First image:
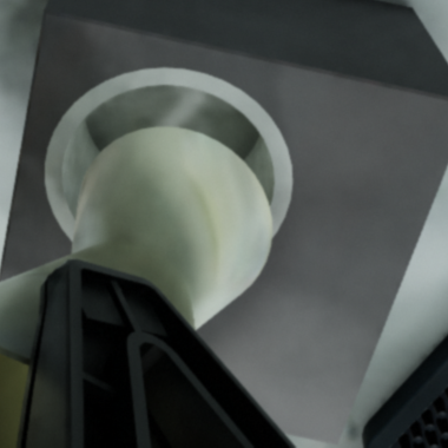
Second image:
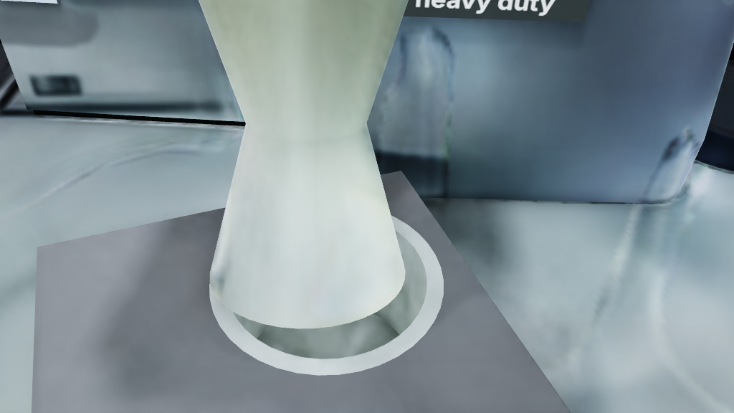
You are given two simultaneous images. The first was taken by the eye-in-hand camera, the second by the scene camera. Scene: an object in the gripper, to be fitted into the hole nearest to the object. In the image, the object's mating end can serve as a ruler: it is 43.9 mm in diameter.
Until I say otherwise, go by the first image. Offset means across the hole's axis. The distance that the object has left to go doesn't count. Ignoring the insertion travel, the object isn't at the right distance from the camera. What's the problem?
It's too far from the camera.
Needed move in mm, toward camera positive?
5.7 mm
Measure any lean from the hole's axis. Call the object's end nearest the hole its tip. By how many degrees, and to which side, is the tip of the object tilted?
12° to the right
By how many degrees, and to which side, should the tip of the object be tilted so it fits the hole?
12° to the left
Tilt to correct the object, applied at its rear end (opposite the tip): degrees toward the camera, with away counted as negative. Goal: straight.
-7°
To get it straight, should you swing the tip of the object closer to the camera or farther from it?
closer
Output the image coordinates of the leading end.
(172, 221)
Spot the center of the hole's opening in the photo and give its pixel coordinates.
(167, 182)
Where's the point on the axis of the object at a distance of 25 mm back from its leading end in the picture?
(142, 274)
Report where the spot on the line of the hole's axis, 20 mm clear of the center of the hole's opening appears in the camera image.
(162, 231)
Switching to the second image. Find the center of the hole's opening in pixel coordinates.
(327, 276)
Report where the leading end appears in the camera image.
(308, 268)
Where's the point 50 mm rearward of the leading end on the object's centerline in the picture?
(305, 46)
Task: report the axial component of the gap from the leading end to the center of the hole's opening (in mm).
7.1 mm
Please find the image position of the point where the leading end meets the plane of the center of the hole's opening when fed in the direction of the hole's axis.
(309, 289)
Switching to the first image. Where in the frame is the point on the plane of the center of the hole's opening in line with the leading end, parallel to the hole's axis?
(173, 204)
